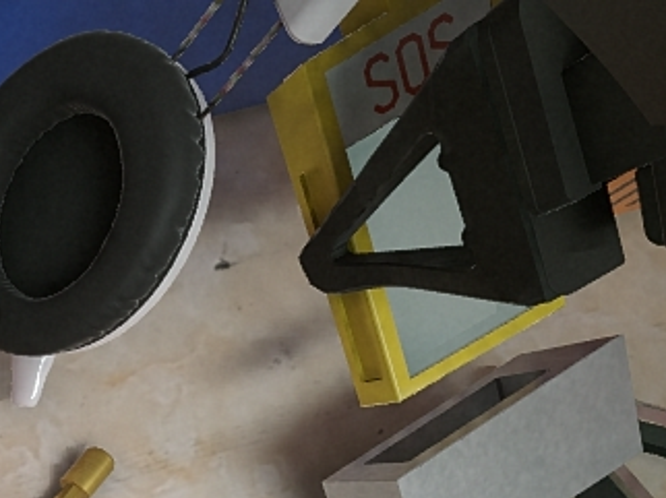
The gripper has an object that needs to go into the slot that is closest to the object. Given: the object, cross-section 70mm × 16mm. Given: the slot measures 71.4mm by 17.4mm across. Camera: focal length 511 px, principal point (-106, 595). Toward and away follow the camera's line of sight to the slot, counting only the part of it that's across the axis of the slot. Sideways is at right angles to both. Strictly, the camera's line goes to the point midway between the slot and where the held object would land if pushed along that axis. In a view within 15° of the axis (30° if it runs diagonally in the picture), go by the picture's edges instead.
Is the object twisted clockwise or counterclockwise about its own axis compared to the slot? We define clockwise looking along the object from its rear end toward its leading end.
Clockwise
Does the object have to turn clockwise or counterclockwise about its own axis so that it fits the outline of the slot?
Counterclockwise
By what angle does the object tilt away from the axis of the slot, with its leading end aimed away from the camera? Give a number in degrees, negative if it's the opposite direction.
-1
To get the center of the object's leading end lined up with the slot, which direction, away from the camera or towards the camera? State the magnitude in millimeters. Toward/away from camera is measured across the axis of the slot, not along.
Hard to tell from this view: probably between 6 mm towards and 5 mm away. A closer look or another angle would help.
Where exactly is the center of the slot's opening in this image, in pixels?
(454, 417)
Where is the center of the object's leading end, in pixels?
(458, 359)
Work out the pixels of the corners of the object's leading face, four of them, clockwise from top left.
(359, 408), (514, 317), (568, 305), (400, 402)
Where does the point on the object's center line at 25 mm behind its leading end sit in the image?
(443, 297)
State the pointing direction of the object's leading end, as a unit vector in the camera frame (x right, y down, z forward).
[0.50, 0.83, 0.24]
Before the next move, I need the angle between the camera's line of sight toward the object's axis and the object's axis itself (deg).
75
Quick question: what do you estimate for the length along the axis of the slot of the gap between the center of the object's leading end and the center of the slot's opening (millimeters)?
23
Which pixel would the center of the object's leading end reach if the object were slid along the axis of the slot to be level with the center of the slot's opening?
(472, 413)
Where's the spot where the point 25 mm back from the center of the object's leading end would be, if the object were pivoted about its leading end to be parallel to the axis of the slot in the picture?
(443, 297)
